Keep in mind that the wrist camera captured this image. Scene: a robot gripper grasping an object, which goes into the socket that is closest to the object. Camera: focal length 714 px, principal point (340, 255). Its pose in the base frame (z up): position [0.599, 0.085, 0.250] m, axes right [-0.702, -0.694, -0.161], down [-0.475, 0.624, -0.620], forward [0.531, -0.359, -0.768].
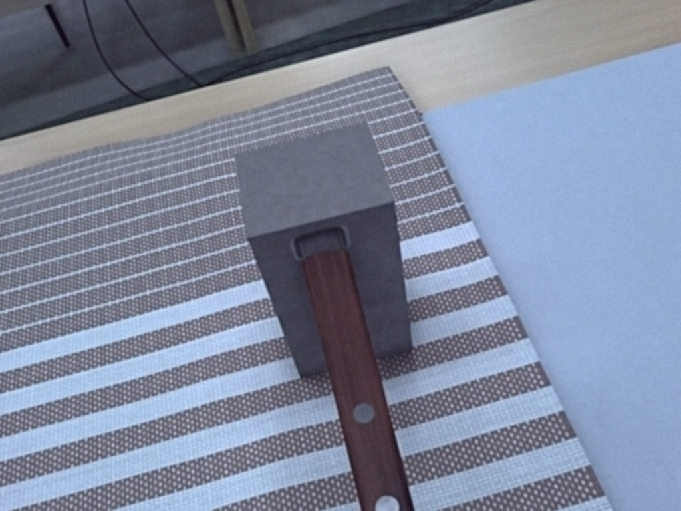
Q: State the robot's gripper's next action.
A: Shift the object 5.1 mm toward the viewer. Then slide it straight in.
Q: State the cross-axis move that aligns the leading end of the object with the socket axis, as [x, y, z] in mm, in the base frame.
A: [0.1, 0.2, 5.1]
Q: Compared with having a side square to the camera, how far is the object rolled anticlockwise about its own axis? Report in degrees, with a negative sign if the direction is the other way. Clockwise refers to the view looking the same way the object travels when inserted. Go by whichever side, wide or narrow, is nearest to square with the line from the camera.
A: -1
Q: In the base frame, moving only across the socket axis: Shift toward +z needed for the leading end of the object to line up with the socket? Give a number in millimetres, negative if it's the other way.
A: 5.1
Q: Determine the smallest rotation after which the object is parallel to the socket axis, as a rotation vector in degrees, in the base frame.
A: [0, 0, 0]
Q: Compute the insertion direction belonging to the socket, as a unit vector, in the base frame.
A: [0.83, -0.56, 0.00]
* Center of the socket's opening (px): (320, 243)
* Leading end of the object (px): (325, 258)
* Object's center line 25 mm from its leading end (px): (340, 318)
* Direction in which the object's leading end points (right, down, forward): [-0.20, -0.74, 0.64]
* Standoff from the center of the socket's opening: 2.8 mm
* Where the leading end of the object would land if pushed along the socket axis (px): (323, 252)
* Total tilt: 0°
